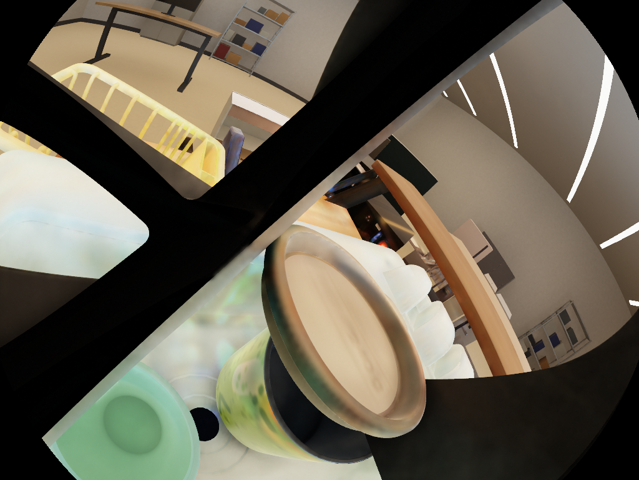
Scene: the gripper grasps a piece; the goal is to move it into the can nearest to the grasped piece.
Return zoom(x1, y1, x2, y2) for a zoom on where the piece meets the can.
zoom(90, 90, 480, 480)
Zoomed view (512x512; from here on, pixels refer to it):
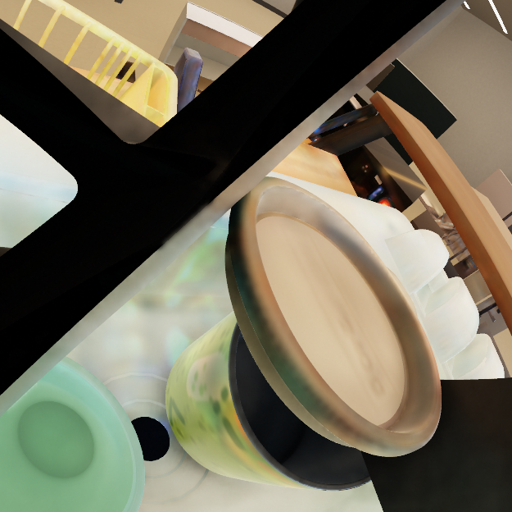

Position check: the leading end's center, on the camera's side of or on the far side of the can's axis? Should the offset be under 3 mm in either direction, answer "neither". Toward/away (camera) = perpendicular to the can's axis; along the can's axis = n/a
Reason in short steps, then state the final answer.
Leading end at (333, 314), can at (339, 375)
Gap along the axis ≈ 15.0 mm
Pushed straight in, it lands at (294, 336)
Its miss has a component of 24.9 px towards the camera
Scale that way ≈ 2.86 px/mm
Offset = 24.9 / 2.86 = 8.7 mm
Answer: Camera's side

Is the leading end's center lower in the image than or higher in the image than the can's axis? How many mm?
14.1 mm higher

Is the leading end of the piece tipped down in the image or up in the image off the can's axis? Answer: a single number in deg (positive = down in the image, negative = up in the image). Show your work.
Leading end at (333, 314)
10 mm back along its center line: (370, 291)
If it were straight, that would be at (366, 295)
The difference has a component of 3.2 px up in the image
At about 4.79 px/mm, that's 3.2 / 4.79 = 0.7 mm
Its back end leans asin(0.7 / 10) = 4° that way, so its leading end points down in the image
Answer: 4

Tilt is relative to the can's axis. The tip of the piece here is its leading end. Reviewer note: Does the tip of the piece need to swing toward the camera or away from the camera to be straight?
The tip needs to swing 14° away from the camera.

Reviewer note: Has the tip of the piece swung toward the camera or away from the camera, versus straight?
The tip has swung 14° toward the camera.

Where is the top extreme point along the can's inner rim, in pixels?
(294, 278)

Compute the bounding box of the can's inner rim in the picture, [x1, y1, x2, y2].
[235, 278, 408, 483]

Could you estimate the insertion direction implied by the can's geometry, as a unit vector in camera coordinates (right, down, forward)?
[-0.59, 0.61, 0.53]

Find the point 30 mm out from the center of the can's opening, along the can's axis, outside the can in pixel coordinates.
(435, 333)

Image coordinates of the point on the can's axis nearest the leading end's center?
(382, 358)
